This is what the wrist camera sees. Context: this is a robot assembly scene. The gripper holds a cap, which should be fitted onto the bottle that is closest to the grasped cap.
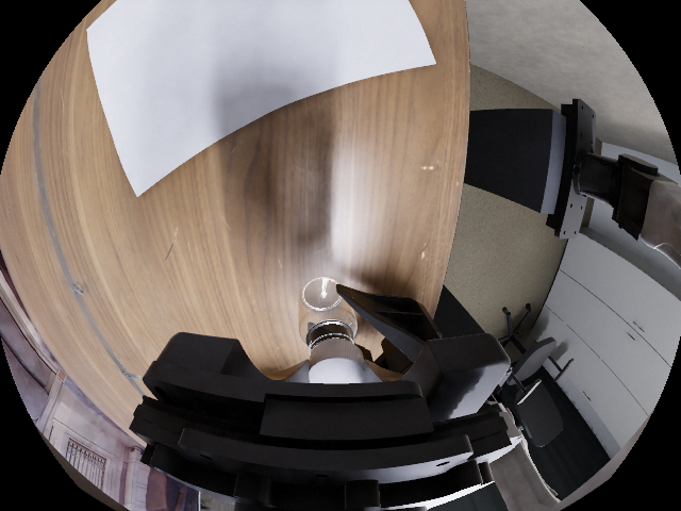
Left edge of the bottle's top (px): (310, 359)
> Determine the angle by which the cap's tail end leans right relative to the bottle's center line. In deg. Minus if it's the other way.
-7
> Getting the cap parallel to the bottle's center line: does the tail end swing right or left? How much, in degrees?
Right, 7 deg
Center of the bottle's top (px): (333, 355)
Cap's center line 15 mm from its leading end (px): (337, 375)
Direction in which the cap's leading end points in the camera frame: [-0.02, -0.32, 0.95]
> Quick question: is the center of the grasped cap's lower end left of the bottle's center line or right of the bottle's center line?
Right
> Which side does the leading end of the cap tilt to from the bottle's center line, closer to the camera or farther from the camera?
Farther
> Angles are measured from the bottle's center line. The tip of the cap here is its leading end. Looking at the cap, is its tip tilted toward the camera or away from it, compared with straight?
away
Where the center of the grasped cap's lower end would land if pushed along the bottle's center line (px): (336, 355)
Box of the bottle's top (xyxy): [309, 339, 355, 369]
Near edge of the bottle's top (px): (330, 340)
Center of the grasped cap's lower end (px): (337, 359)
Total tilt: 11 deg
